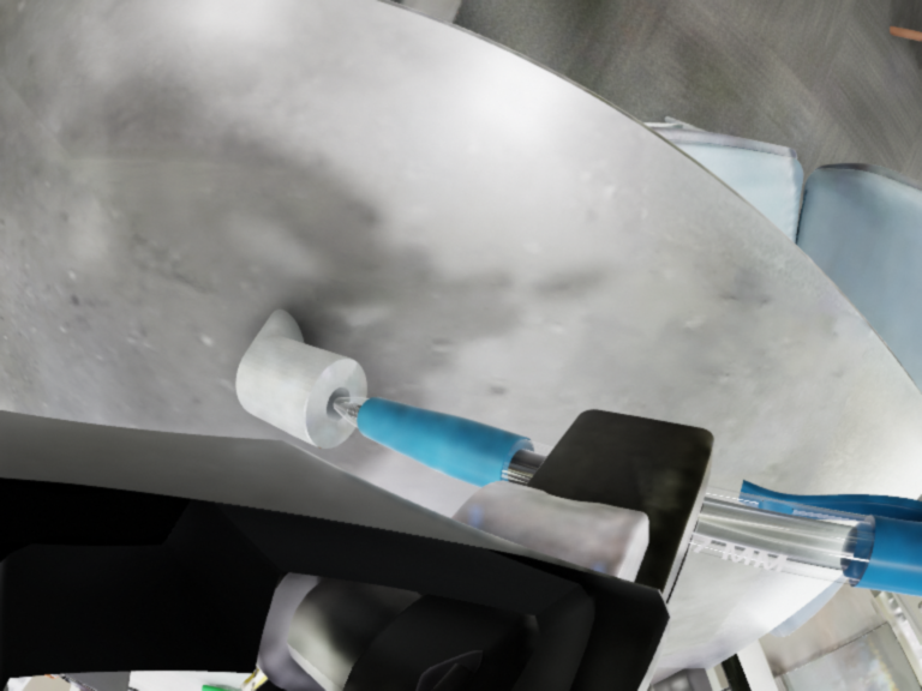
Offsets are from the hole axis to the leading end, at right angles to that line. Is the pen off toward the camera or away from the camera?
toward the camera
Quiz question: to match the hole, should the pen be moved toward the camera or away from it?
Away from it
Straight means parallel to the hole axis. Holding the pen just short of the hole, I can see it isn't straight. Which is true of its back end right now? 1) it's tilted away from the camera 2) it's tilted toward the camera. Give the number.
2
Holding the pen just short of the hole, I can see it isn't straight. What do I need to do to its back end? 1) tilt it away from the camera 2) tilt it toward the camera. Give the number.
1
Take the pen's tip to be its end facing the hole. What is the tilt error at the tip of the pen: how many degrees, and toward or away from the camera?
17° away from the camera
